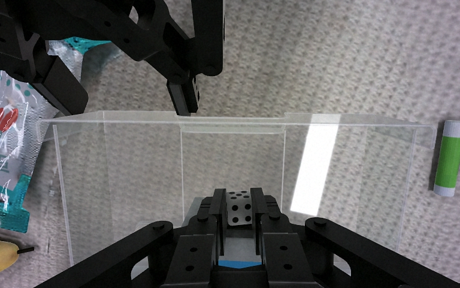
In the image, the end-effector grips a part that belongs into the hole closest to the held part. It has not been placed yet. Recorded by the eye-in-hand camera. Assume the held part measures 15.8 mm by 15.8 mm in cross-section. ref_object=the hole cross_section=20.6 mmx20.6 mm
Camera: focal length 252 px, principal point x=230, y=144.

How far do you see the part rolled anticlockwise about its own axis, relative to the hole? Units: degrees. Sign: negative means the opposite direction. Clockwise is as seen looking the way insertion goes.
10
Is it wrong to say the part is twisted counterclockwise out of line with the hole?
No
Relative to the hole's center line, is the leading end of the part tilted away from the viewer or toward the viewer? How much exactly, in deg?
Away, 1°
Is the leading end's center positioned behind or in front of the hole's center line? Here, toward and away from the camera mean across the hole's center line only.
In front
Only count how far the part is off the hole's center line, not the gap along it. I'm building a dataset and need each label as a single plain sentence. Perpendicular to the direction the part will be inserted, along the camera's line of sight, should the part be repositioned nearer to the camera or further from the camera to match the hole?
It should be repositioned further from the camera.
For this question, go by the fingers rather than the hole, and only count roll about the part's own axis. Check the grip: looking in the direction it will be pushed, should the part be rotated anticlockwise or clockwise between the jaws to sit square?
It should be rotated clockwise between the jaws.
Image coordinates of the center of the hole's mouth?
x=242, y=219
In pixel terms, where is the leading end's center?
x=239, y=219
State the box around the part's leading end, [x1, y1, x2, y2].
[225, 212, 255, 227]
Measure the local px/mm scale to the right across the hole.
1.6
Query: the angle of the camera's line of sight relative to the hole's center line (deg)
62°
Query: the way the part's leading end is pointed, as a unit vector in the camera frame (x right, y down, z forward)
[0.04, 0.98, 0.21]
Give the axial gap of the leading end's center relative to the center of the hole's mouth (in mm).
4.4 mm
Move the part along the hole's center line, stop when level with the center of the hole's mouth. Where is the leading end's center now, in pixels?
x=239, y=225
